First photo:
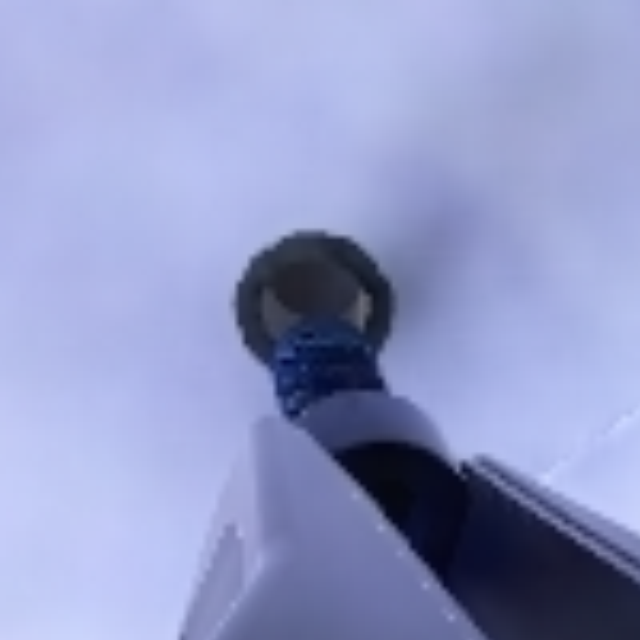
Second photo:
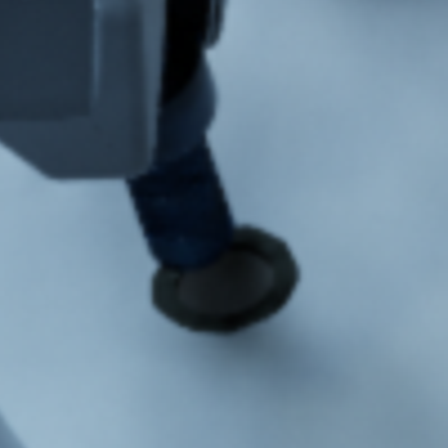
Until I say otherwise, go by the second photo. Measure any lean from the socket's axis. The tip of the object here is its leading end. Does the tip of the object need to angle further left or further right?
Further left
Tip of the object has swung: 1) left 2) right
2
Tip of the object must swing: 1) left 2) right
1
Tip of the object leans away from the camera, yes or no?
Yes
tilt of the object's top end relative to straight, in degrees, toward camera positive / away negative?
+8°
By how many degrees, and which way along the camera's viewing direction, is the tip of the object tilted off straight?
8° away from the camera
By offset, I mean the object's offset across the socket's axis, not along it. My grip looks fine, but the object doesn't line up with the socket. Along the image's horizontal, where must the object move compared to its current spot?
To the right of it.
